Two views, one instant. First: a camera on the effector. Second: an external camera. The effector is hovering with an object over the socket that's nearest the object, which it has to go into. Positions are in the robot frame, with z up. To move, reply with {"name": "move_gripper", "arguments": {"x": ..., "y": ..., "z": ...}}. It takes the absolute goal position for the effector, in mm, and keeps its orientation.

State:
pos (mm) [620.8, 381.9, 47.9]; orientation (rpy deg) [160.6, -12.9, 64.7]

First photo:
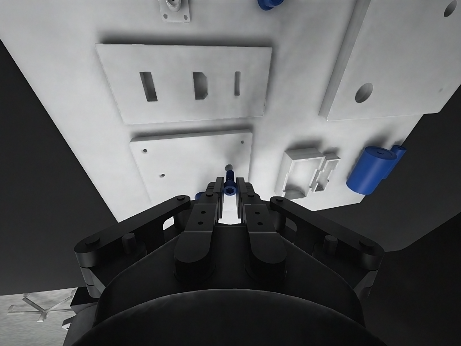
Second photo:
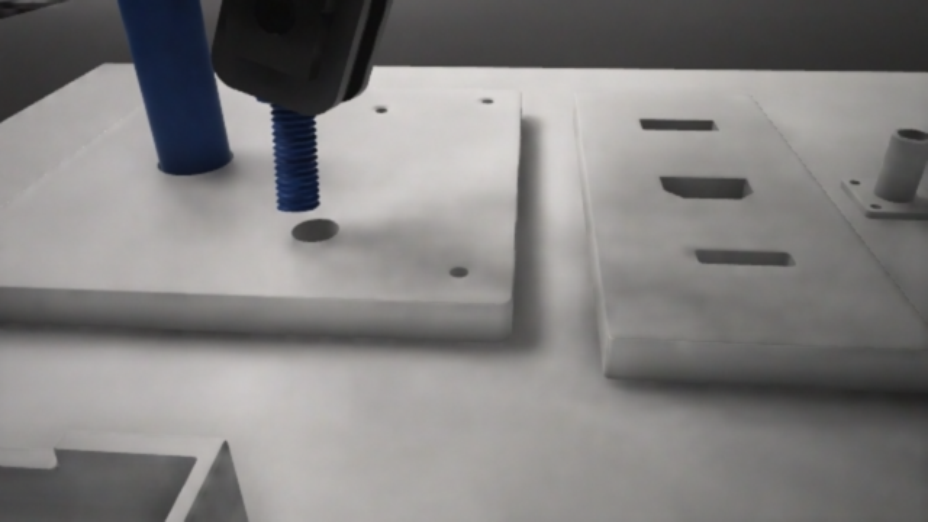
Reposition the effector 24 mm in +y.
{"name": "move_gripper", "arguments": {"x": 620.8, "y": 405.9, "z": 47.9}}
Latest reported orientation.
[160.6, -12.9, 64.7]
